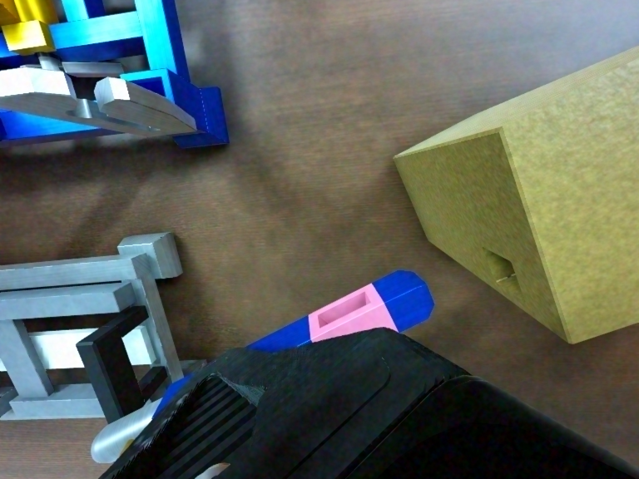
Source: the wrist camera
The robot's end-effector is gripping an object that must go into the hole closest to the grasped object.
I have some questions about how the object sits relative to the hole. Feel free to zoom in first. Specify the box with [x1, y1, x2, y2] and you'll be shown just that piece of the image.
[279, 40, 639, 400]
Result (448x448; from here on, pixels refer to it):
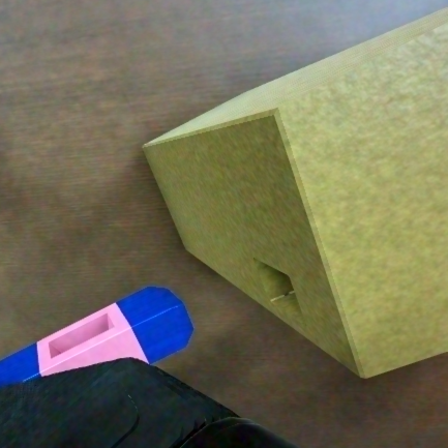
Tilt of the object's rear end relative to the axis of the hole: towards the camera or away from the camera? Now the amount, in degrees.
Towards, 6 deg
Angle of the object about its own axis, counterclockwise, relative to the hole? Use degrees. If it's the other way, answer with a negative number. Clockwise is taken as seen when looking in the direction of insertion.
-7
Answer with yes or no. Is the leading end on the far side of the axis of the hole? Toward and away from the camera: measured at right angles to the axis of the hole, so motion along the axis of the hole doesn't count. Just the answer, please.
No
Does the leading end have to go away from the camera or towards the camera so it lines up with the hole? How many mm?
Away, 4.9 mm
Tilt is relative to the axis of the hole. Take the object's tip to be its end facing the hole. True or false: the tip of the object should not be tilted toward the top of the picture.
True
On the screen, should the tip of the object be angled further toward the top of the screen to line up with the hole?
No
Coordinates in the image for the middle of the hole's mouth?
(278, 289)
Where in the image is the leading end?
(181, 307)
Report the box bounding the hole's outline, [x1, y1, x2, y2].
[252, 257, 307, 327]
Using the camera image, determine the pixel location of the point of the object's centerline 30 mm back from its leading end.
(72, 361)
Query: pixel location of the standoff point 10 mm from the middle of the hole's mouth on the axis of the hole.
(237, 306)
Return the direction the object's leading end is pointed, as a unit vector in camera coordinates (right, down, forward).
[0.89, -0.46, -0.05]
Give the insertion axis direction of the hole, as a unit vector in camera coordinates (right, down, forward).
[0.89, -0.43, -0.17]
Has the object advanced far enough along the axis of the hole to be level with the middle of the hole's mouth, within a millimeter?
No
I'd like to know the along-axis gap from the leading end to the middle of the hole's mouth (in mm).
22.6 mm
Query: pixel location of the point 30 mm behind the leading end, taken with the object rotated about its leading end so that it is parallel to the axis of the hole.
(71, 353)
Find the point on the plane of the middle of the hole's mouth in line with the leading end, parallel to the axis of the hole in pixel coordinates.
(274, 269)
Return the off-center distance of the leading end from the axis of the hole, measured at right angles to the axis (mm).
6.7 mm
